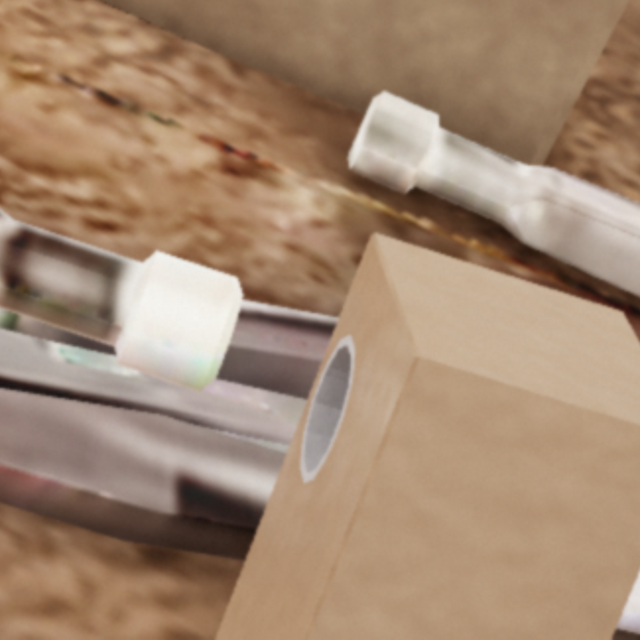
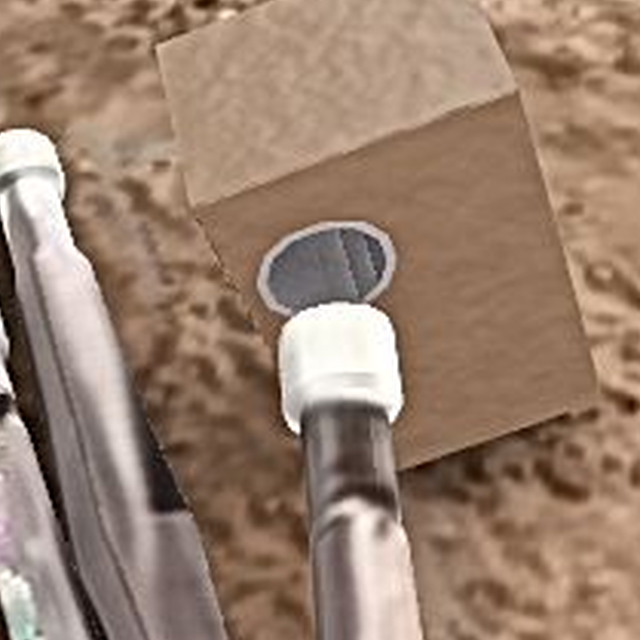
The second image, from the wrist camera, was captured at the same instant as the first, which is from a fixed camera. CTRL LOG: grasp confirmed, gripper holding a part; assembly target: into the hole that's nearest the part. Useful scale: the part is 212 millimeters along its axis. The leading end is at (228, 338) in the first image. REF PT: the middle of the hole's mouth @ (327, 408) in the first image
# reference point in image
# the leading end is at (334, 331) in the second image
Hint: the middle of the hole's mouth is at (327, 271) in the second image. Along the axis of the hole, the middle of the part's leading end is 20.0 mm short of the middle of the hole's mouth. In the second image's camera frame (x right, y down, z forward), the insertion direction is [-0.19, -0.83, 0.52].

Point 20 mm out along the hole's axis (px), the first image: (215, 374)
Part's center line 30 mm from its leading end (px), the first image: (57, 281)
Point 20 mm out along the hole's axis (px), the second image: (350, 351)
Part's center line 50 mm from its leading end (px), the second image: (361, 582)
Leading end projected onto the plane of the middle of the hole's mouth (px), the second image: (312, 251)
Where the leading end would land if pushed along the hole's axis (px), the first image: (339, 372)

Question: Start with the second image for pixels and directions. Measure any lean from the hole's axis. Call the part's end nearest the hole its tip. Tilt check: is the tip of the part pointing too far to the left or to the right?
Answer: right

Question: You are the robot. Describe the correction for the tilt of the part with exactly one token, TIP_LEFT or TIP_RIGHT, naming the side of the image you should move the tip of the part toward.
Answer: TIP_LEFT

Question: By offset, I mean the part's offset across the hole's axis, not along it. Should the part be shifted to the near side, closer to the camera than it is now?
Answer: No

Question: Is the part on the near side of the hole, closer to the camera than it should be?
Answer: Yes

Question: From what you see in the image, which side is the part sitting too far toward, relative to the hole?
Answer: The left

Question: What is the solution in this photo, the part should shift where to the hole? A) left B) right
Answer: B

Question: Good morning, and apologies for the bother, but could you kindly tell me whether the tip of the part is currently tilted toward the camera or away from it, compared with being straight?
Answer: Toward

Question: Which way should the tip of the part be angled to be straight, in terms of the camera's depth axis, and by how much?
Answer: Away from the camera, 2.0°
